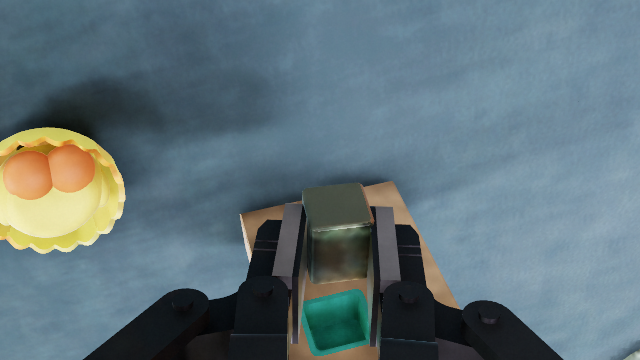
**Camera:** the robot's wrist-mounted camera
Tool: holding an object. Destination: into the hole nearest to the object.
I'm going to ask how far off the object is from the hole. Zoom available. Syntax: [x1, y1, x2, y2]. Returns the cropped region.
[220, 110, 470, 360]
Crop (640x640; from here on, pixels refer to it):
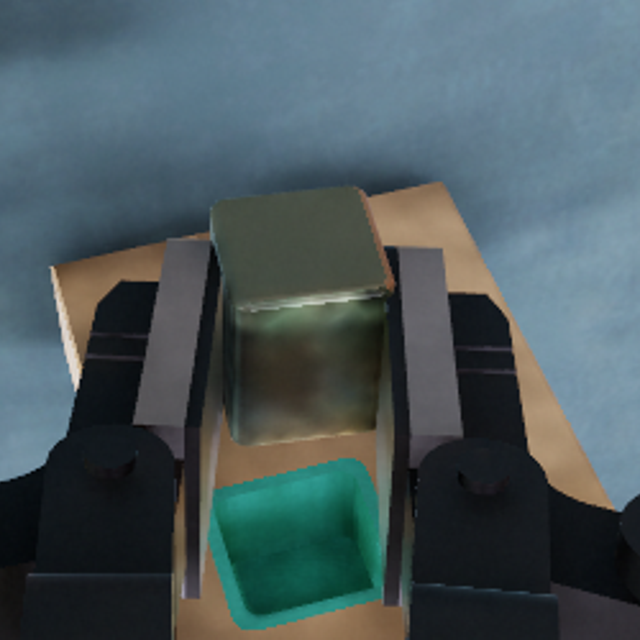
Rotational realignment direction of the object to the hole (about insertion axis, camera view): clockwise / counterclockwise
counterclockwise
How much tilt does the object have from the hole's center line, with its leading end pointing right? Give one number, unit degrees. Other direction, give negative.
-3
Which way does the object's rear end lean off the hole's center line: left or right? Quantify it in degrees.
Right, 3 degrees
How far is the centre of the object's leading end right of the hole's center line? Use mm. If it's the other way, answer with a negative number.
+0.3
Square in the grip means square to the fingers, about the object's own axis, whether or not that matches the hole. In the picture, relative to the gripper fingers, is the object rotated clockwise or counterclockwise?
It's rotated counterclockwise.
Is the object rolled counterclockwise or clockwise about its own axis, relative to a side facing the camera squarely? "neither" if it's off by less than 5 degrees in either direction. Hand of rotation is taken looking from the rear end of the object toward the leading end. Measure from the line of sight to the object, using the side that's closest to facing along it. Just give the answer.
Counterclockwise
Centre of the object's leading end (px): (296, 386)
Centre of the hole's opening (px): (301, 541)
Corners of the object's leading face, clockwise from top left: (208, 340), (355, 323), (388, 433), (232, 452)
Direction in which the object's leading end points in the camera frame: [-0.01, 0.76, 0.65]
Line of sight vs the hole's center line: 38 degrees
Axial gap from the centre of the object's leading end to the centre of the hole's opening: 28.5 mm
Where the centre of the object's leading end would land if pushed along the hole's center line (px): (304, 538)
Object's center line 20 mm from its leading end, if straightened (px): (289, 263)
